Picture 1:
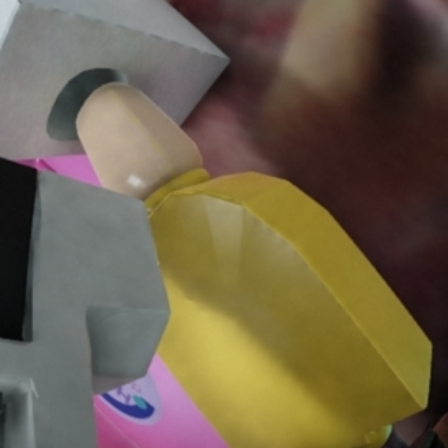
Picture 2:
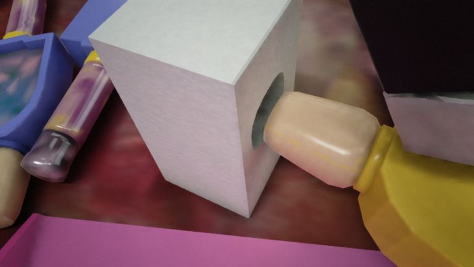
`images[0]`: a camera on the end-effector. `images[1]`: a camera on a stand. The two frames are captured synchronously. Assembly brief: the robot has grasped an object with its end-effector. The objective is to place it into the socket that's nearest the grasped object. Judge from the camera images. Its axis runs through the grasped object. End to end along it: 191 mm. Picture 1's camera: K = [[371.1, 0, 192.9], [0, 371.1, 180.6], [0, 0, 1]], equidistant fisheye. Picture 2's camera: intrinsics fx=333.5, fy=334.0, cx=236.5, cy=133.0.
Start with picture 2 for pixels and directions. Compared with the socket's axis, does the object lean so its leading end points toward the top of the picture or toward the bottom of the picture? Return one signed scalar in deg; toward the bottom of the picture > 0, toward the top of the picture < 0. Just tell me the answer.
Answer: -4
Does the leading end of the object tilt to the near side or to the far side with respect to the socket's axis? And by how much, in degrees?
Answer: 0 degrees
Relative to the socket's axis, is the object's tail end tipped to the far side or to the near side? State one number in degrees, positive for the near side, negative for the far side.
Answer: 0
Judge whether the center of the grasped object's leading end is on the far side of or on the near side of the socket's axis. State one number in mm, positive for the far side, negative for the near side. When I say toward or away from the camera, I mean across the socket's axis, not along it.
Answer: +4.5
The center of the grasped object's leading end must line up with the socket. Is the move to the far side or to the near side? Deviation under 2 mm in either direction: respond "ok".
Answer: near side
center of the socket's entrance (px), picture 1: (87, 106)
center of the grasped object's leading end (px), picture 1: (102, 103)
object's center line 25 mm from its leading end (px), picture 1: (147, 166)
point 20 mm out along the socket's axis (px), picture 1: (121, 154)
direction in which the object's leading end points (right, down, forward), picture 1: [-0.59, -0.77, 0.25]
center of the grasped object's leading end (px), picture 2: (272, 115)
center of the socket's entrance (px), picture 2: (268, 111)
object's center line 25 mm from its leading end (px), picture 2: (337, 143)
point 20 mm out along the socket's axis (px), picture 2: (322, 130)
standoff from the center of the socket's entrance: 0.8 mm
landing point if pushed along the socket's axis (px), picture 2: (270, 115)
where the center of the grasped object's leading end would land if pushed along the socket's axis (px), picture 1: (100, 102)
